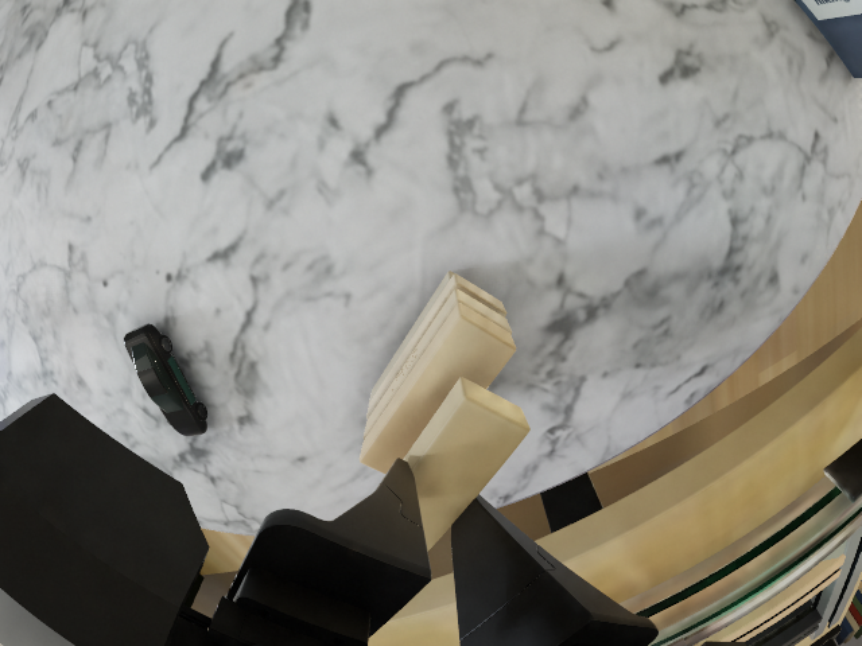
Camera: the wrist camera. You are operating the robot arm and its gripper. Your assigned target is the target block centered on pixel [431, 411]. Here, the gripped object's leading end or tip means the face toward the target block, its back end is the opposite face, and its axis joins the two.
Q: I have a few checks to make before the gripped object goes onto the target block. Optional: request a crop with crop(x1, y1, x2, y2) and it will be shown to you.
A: crop(240, 226, 660, 646)
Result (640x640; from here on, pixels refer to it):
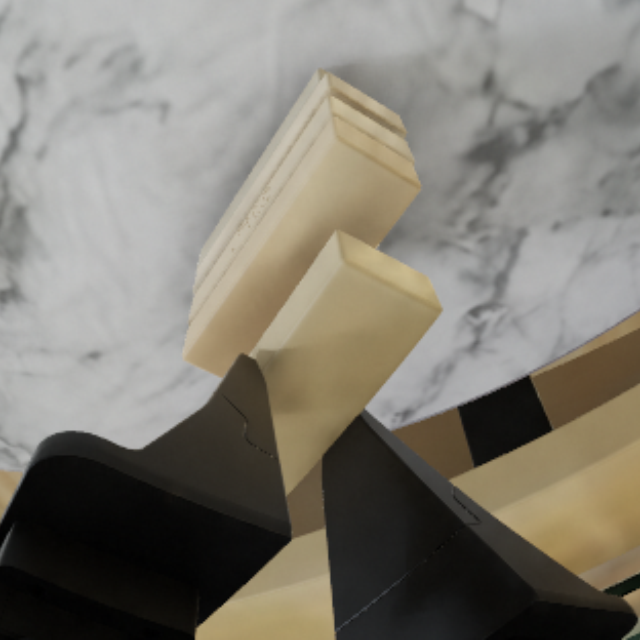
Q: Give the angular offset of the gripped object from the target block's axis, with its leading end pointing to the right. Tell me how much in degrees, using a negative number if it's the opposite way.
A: -2
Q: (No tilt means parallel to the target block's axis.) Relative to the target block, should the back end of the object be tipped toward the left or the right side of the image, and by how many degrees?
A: Toward the left side, 2 degrees
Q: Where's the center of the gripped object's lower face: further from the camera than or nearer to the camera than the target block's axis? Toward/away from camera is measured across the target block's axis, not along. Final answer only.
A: further
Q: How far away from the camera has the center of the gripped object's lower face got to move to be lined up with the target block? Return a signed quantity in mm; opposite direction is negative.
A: -16.8
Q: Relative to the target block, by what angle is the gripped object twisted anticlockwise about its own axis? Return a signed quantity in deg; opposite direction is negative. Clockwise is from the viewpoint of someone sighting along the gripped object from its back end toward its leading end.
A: 1
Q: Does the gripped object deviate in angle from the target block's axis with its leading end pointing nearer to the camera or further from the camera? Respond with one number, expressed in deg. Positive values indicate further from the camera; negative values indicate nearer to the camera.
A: 4
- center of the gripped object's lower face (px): (292, 377)
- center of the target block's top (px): (292, 283)
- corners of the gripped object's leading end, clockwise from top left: (336, 226), (430, 276), (259, 488), (175, 455)
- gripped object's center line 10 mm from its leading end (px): (294, 404)
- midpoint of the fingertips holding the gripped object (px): (296, 392)
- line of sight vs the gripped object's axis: 38 deg
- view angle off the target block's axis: 34 deg
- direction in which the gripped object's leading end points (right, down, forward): [-0.03, -0.30, 0.95]
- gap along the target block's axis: 14.9 mm
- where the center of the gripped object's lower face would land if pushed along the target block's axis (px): (292, 338)
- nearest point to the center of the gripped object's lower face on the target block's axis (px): (292, 320)
